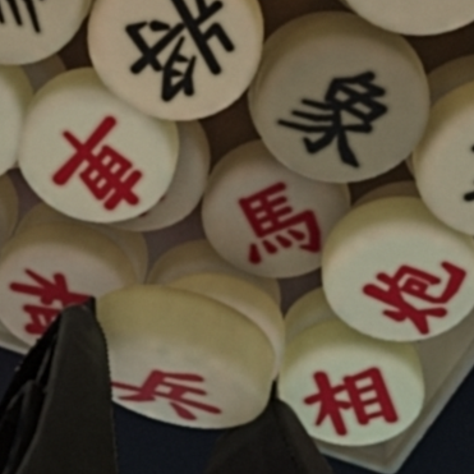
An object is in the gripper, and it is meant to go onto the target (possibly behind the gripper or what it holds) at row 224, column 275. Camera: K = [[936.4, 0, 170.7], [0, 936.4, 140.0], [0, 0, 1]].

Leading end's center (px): (183, 329)
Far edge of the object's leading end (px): (187, 369)
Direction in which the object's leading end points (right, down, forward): [0.25, -0.77, 0.59]
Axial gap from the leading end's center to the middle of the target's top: 38 mm
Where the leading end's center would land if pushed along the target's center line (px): (208, 178)
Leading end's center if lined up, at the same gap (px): (266, 382)

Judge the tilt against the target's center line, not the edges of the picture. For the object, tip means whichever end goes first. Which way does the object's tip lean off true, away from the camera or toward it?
Toward

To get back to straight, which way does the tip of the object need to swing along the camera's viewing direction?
Away from the camera

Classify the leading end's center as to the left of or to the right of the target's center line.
Left

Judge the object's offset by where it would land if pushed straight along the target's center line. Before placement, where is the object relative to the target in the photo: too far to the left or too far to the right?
It's too far to the left.

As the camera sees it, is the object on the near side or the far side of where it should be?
the near side
